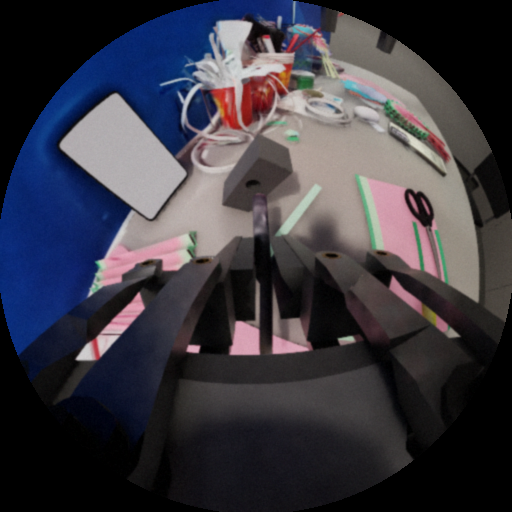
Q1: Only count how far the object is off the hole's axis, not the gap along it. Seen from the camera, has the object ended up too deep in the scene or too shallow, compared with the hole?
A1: Too shallow

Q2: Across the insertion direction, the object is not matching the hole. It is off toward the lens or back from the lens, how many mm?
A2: Toward the lens, 2.7 mm.

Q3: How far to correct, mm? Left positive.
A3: 4.8 mm

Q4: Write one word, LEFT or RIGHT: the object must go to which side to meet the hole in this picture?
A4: LEFT
